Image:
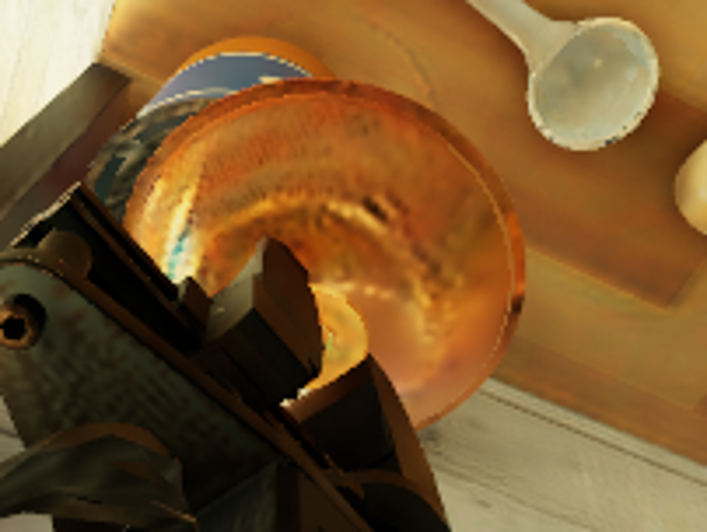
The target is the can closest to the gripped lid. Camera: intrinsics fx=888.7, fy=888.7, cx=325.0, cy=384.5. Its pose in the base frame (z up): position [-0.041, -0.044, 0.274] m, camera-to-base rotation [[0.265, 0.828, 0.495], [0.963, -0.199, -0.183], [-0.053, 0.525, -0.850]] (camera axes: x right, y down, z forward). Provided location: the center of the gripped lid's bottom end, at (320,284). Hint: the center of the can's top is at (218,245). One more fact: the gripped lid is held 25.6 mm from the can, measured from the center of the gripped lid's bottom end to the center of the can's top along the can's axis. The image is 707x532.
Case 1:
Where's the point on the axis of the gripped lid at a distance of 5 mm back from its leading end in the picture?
(318,295)

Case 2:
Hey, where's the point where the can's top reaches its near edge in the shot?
(251,105)

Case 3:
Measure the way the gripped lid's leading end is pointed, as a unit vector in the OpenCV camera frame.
[0.08, -0.54, 0.84]

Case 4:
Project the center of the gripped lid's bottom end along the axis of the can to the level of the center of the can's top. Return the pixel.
(326,237)

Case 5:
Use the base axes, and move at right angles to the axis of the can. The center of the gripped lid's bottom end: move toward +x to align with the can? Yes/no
no

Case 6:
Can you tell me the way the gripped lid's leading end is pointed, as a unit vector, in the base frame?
[-0.01, 0.03, -1.00]

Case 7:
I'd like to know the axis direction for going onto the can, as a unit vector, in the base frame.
[0.00, 0.00, -1.00]

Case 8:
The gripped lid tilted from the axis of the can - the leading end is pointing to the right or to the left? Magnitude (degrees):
right, 1°

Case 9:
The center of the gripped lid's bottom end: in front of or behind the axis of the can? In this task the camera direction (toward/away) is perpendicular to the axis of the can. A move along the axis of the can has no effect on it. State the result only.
in front

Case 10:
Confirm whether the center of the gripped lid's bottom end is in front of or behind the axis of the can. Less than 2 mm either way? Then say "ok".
in front

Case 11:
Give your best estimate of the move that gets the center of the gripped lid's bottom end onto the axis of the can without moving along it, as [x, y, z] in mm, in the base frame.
[-4.4, -25.3, 0.0]
